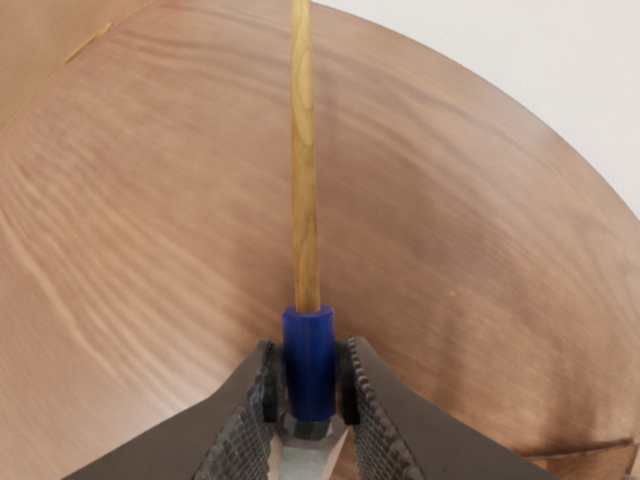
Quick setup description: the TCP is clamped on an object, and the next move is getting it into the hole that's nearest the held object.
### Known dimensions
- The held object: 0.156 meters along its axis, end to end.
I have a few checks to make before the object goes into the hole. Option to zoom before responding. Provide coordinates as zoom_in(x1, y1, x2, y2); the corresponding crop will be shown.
zoom_in(210, 240, 450, 480)
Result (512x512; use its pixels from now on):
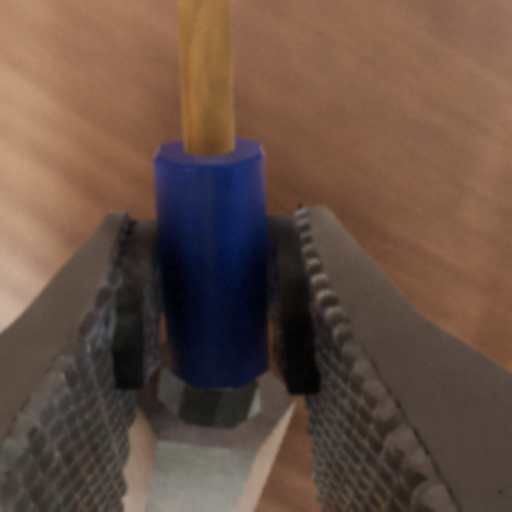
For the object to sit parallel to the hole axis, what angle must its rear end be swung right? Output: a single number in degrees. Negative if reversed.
+13
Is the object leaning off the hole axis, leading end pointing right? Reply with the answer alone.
Yes
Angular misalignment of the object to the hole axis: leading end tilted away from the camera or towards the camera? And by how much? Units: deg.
Towards, 6 degrees
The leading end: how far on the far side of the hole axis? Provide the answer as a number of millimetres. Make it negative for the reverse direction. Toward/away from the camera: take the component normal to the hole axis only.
+0.3
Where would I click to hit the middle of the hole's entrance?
(209, 390)
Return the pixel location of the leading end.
(219, 363)
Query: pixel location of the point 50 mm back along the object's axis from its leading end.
(205, 48)
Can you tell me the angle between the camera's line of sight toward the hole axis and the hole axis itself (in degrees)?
45 degrees
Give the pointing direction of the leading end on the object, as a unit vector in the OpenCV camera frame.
[0.03, 1.00, 0.03]
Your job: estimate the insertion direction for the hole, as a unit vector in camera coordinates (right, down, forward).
[-0.18, 0.97, 0.17]
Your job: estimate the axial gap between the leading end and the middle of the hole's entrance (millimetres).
6.3 mm
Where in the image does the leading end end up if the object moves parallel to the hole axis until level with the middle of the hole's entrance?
(212, 390)
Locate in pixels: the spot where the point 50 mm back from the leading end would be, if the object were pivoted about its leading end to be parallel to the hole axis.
(288, 64)
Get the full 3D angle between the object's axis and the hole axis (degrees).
15 degrees
